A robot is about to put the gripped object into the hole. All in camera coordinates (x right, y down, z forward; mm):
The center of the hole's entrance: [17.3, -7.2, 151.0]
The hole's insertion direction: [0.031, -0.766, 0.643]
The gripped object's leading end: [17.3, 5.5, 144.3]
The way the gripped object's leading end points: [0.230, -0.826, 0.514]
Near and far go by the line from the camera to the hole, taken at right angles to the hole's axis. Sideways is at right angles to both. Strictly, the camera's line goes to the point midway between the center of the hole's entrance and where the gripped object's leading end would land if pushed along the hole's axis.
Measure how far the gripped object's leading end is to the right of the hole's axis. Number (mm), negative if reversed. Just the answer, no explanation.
0
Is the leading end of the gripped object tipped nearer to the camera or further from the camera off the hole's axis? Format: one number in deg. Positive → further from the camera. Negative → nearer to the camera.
-7
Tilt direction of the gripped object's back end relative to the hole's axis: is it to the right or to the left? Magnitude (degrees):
12° left
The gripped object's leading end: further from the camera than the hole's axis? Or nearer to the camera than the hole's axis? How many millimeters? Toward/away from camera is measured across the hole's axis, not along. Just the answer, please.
3 mm further
